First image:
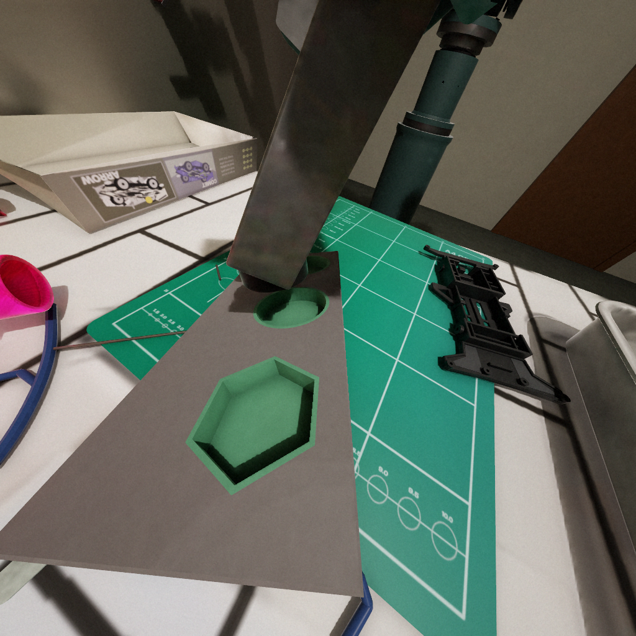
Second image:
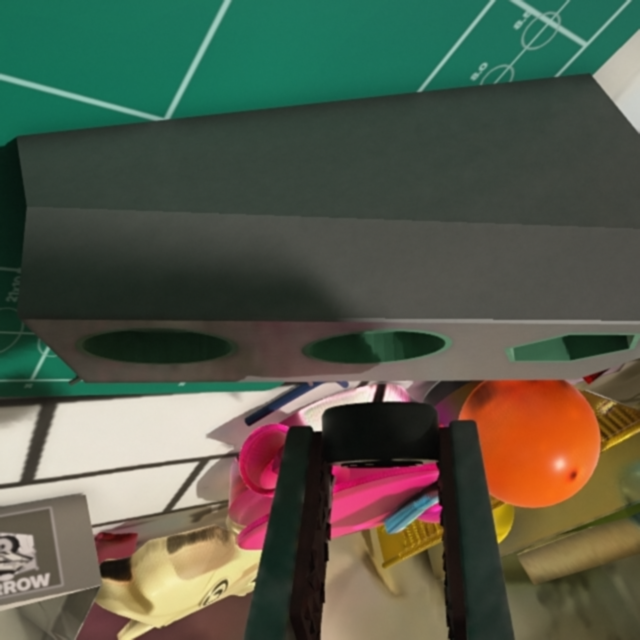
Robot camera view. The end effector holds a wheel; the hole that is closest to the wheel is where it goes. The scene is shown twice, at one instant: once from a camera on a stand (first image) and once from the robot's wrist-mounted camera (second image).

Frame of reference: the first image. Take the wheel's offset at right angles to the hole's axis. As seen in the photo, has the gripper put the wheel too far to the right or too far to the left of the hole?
It has put it too far to the left.
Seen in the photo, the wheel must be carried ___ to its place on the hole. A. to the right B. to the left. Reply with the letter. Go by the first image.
A
